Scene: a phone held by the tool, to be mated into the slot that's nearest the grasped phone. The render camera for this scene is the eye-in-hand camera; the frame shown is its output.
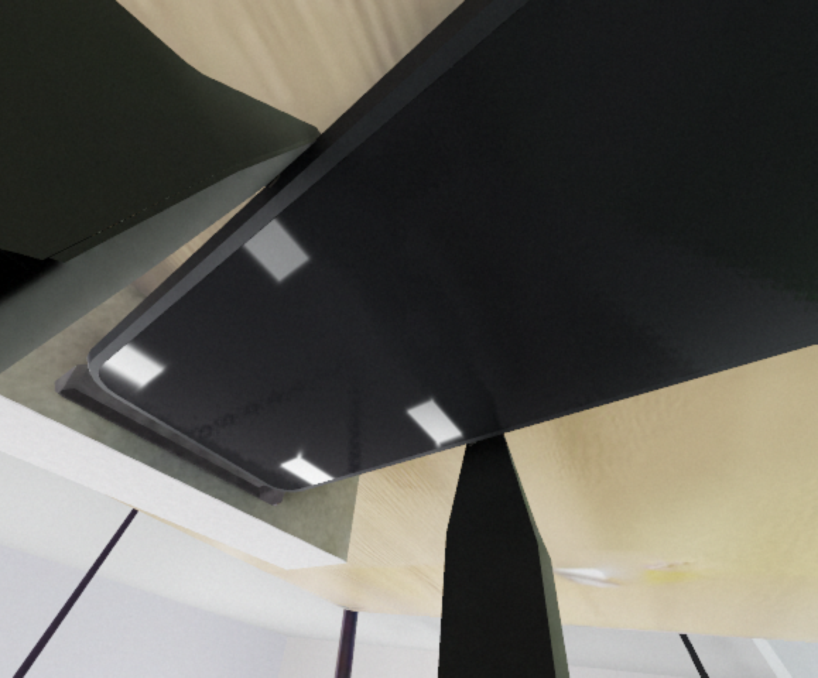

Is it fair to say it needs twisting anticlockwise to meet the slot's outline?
No
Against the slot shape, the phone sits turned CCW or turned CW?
CCW
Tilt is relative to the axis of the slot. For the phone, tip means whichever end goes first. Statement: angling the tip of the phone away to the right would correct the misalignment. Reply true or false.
true
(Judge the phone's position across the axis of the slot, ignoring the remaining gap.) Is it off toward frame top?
Yes
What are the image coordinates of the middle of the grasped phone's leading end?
(204, 435)
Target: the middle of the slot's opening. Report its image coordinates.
(193, 443)
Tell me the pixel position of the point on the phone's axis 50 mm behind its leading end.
(311, 383)
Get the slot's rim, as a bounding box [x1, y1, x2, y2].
[45, 359, 289, 509]
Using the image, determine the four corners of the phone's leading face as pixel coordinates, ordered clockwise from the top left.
(91, 386), (117, 362), (280, 467), (272, 491)
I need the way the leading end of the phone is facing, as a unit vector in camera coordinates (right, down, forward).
[-0.82, 0.42, 0.40]
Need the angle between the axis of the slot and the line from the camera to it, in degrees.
26°
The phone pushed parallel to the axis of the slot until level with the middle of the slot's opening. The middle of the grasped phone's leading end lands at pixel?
(197, 439)
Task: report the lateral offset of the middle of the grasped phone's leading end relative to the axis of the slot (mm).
2 mm
